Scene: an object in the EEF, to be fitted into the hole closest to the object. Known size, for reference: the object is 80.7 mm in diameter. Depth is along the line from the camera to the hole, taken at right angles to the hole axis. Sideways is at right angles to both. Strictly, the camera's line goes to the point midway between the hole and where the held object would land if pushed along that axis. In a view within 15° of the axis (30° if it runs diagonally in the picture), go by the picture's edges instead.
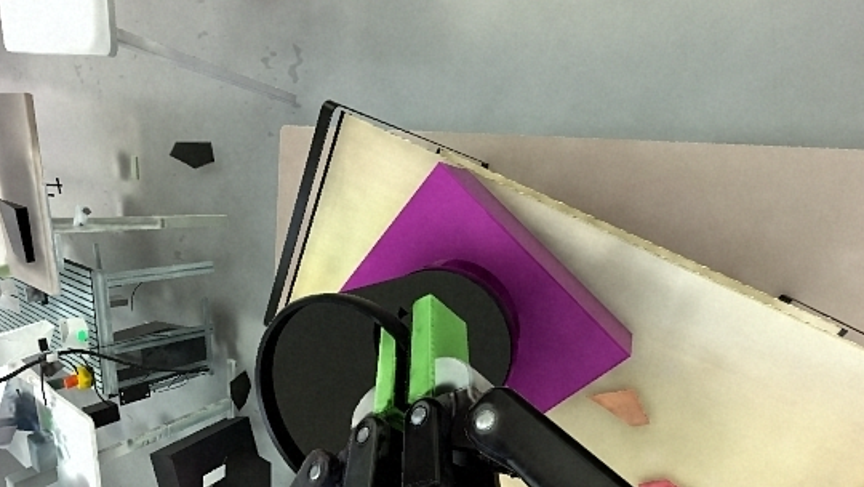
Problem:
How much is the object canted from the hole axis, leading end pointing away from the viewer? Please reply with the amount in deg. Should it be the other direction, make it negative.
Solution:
0
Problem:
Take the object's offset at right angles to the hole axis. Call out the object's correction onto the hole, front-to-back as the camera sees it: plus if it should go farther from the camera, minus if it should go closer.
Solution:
+5.5 mm
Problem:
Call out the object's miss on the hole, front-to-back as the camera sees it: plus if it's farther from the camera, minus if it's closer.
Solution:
-5.5 mm
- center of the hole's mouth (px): x=451, y=325
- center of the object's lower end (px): x=443, y=339
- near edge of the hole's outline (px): x=509, y=293
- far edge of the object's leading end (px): x=390, y=368
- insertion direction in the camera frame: [0.52, -0.20, 0.83]
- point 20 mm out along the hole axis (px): x=438, y=333
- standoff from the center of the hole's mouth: 29.8 mm
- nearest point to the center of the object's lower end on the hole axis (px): x=431, y=336
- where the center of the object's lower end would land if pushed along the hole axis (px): x=462, y=328
